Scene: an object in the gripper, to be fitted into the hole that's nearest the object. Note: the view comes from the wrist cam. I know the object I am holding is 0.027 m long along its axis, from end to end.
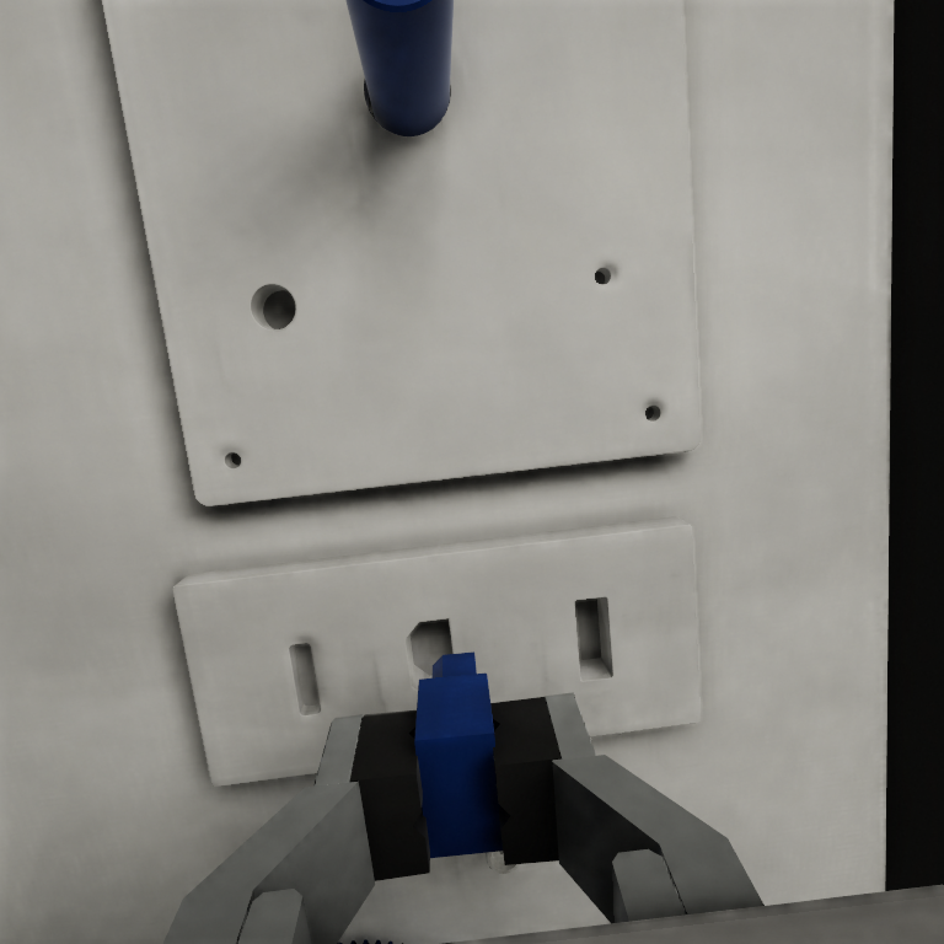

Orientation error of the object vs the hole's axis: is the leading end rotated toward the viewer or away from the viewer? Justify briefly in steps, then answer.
Leading end at [456, 692]
20 mm back along its center line: [459, 765]
If it were straight, that would be at [460, 757]
The difference has a component of 8.4 px away from the viewer
At about 5.67 px/mm, that's 8.4 / 5.67 = 1.5 mm
Its rear end leans asin(1.5 / 20) = 4° that way, so its leading end points toward the viewer
Final answer: Toward
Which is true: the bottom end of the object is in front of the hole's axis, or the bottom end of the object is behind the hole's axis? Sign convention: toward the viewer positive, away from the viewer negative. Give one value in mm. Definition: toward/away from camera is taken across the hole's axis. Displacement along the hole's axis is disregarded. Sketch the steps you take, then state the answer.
Leading end at [456, 692], hole at [430, 660]
Gap along the axis ≈ 20.2 mm
Pushed straight in, it lands at [453, 645]
Its miss has a component of 13.8 px toward the viewer
Scale that way ≈ 4.16 px/mm
Offset = 13.8 / 4.16 = 3.3 mm
Final answer: +3.3
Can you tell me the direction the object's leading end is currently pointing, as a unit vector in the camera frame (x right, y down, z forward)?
[-0.05, -0.24, 0.97]
